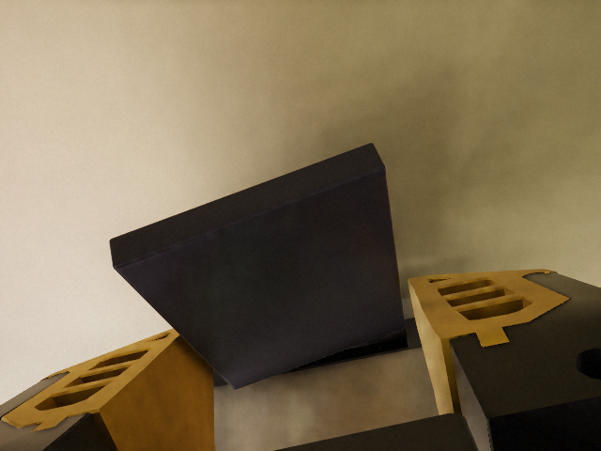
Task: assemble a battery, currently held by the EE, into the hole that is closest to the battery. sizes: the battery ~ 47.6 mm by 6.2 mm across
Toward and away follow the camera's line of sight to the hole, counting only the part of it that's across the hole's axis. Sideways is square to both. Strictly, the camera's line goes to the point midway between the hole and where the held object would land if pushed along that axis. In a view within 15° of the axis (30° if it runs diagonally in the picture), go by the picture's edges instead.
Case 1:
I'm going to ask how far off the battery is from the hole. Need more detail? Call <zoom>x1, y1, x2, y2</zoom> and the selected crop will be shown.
<zoom>130, 100, 480, 450</zoom>
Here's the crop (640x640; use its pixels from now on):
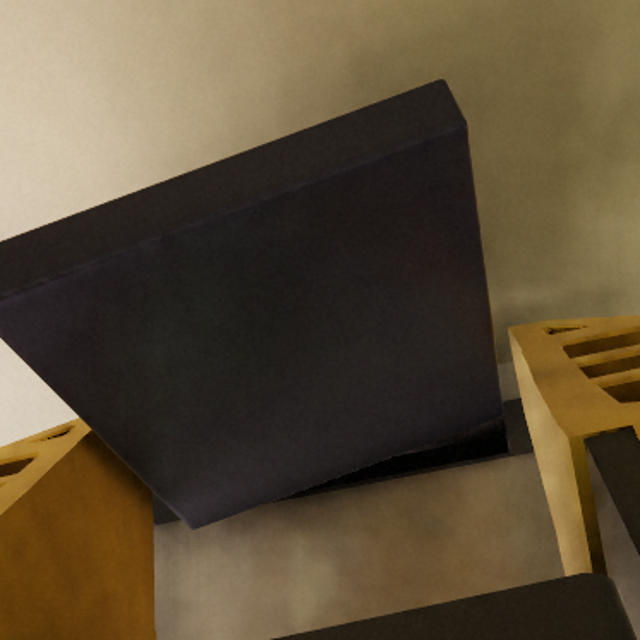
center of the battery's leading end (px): [342, 455]
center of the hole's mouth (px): [342, 460]
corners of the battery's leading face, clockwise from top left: [181, 492], [489, 379], [506, 416], [191, 532]
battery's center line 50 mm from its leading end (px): [262, 295]
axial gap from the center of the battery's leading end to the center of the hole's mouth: 2.9 mm
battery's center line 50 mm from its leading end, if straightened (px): [259, 298]
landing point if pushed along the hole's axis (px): [345, 461]

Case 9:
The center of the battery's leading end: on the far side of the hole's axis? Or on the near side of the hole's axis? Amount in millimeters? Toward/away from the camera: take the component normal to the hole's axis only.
near side, 0.4 mm

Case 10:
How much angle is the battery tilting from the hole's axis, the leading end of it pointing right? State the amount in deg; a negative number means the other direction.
-1

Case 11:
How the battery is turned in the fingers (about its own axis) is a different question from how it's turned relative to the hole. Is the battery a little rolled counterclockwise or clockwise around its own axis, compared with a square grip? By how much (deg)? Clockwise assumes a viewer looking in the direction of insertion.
counterclockwise, 9°

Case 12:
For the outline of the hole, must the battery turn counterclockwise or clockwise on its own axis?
clockwise

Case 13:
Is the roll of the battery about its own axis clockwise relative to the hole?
no

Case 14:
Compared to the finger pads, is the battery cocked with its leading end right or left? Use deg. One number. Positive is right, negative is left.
0
